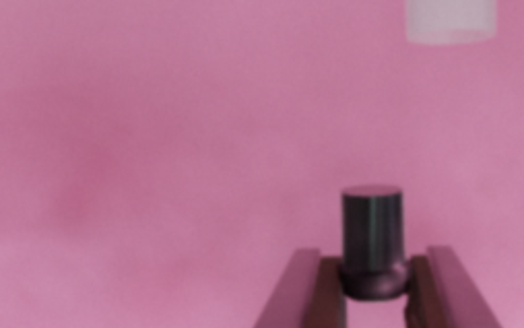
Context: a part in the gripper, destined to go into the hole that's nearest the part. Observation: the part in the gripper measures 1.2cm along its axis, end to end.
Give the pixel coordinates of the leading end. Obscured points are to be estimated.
(371, 190)
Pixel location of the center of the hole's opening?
(451, 36)
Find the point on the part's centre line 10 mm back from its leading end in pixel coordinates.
(374, 276)
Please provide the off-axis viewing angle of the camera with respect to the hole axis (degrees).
81°
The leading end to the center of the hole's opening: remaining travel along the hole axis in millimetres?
16 mm
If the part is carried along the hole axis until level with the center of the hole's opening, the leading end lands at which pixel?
(365, 36)
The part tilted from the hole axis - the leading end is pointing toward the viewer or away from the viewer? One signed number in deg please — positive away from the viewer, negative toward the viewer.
-6
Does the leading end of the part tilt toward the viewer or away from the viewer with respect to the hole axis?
Toward
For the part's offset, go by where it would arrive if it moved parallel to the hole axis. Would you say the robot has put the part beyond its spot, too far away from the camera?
No
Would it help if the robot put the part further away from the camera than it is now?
Yes
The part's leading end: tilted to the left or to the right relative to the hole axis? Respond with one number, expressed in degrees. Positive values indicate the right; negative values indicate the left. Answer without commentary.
1
